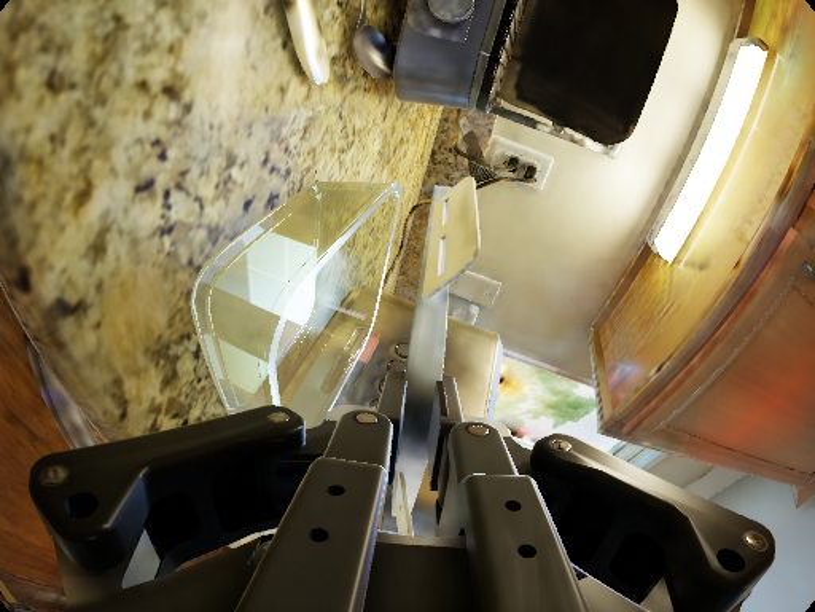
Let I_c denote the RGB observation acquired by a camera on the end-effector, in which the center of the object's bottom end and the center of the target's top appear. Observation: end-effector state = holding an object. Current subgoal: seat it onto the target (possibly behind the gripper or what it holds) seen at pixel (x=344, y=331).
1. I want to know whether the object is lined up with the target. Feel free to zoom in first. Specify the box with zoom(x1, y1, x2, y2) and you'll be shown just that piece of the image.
zoom(60, 100, 560, 600)
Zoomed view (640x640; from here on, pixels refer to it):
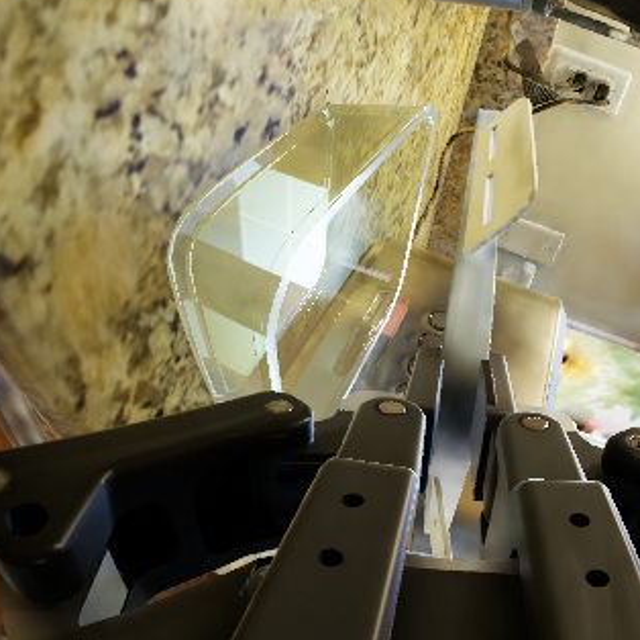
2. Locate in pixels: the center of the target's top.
(363,296)
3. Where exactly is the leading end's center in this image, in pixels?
(451,329)
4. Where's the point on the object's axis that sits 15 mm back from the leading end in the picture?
(482,333)
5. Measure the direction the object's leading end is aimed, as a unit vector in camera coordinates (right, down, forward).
[-0.99, -0.12, 0.05]
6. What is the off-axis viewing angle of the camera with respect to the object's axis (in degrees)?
89°
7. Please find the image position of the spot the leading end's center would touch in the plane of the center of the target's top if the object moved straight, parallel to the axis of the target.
(364,295)
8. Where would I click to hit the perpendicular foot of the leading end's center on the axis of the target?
(451,330)
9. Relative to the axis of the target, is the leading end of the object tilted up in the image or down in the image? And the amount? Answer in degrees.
Down, 13°
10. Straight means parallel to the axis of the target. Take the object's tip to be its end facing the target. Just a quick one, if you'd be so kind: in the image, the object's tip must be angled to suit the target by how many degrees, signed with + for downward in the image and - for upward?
-13°
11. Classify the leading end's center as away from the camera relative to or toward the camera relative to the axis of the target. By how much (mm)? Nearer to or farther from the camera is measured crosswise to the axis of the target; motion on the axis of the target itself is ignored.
Unclear from this view: probably between 2.0 mm toward and 17.0 mm away. A closer look or another angle would help.
